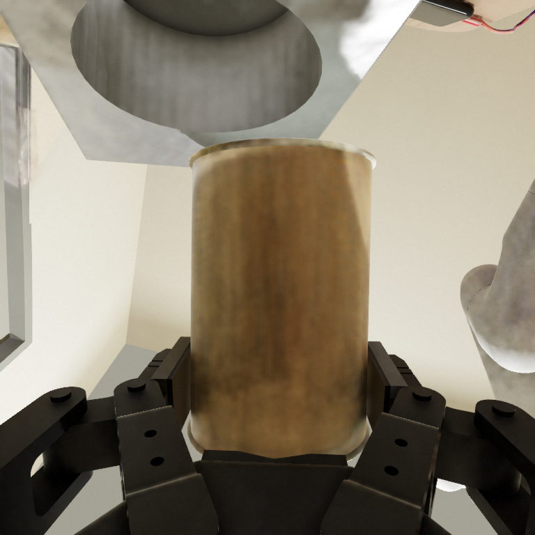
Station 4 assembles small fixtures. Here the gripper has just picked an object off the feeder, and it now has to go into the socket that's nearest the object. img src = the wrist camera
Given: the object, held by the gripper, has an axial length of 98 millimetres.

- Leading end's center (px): [281, 163]
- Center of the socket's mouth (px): [202, 76]
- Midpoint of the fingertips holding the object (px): [278, 363]
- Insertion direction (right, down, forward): [-0.01, -0.99, 0.14]
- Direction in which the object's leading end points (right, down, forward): [0.00, -1.00, -0.04]
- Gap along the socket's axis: 12.0 mm
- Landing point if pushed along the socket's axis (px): [281, 132]
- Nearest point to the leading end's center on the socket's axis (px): [202, 116]
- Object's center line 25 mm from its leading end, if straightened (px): [283, 230]
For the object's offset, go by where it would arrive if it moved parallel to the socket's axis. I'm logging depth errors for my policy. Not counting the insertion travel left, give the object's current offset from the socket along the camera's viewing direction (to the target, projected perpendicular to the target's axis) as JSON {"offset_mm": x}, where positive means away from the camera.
{"offset_mm": 31.6}
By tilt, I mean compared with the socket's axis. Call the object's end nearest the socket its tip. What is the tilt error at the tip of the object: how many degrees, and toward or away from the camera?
10.3° toward the camera
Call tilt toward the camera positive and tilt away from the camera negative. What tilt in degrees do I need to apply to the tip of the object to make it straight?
-10.3°
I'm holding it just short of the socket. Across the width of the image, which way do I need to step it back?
To the left.
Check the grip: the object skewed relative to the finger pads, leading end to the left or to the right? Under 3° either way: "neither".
neither
